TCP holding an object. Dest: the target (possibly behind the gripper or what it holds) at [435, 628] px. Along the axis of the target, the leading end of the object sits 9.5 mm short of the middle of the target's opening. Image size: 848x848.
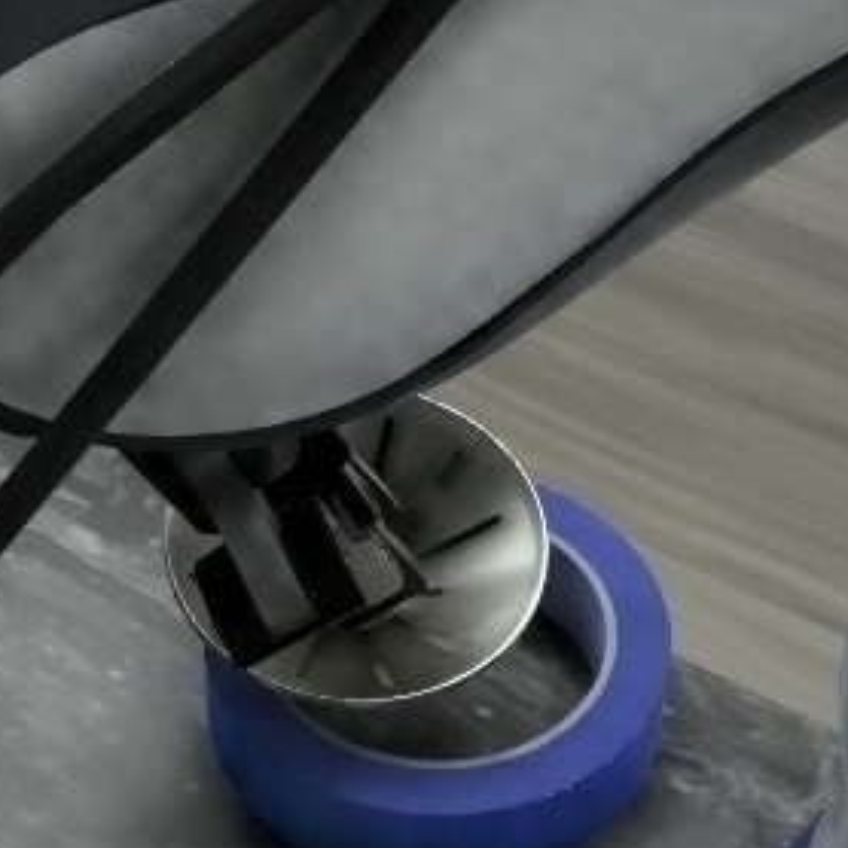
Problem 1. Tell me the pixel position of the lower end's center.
(351, 580)
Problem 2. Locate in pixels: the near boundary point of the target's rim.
(435, 761)
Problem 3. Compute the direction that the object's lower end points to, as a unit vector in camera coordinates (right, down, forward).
[0.02, 0.52, 0.86]
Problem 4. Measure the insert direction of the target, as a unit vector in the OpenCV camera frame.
[0.07, 0.65, 0.75]
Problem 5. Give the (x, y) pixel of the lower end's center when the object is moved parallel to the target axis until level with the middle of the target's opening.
(352, 609)
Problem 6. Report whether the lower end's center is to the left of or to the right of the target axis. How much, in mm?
18.9 mm left
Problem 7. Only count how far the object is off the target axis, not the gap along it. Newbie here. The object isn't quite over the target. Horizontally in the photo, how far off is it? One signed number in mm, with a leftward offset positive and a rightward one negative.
+18.9 mm
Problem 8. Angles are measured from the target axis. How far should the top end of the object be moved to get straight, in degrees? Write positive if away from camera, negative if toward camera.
+10°
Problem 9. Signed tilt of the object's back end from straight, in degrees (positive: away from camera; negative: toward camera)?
-10°
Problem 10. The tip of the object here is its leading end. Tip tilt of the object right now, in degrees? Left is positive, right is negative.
+3°
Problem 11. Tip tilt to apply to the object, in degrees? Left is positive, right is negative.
-3°
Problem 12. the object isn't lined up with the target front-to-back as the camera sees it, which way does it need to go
forward, toward the camera
